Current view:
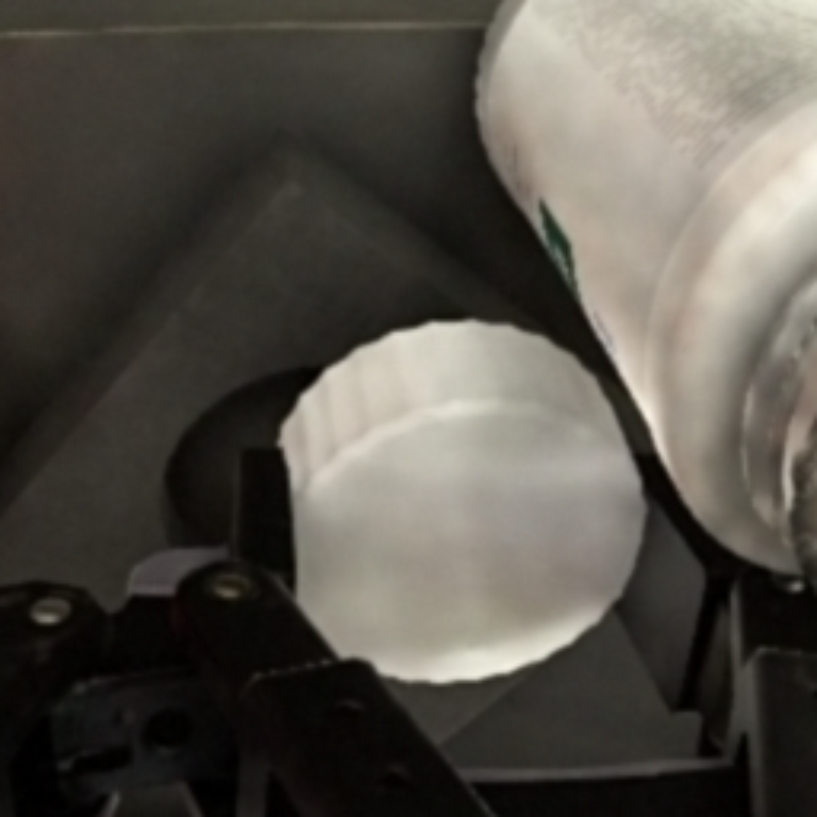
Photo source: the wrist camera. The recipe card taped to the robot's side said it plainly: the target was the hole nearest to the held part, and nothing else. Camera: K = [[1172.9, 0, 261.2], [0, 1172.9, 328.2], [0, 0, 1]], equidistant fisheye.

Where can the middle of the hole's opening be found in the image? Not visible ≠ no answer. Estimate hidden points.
(323, 504)
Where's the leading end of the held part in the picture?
(446, 472)
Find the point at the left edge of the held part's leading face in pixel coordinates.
(274, 506)
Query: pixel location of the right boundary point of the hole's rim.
(483, 470)
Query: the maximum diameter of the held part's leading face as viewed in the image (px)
350
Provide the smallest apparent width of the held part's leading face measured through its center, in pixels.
273
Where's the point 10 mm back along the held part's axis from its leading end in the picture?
(457, 515)
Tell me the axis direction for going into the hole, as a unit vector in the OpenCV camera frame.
[-0.04, -0.49, 0.87]
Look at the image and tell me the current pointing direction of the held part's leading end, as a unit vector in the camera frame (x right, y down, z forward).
[-0.02, -0.50, 0.86]
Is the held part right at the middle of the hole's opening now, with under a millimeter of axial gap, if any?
no
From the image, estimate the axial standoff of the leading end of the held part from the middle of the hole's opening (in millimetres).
12.8
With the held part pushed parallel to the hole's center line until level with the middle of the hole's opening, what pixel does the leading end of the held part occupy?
(432, 423)
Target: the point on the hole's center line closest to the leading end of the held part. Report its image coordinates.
(330, 555)
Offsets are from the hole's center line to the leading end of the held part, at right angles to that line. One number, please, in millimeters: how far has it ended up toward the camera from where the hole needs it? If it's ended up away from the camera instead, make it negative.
+11.1 mm
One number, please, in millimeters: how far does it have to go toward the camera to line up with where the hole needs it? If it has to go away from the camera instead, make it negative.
-11.1 mm
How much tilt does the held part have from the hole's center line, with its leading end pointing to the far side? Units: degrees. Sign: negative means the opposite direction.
-1
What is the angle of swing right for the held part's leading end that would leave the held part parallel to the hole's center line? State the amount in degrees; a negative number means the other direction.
-1
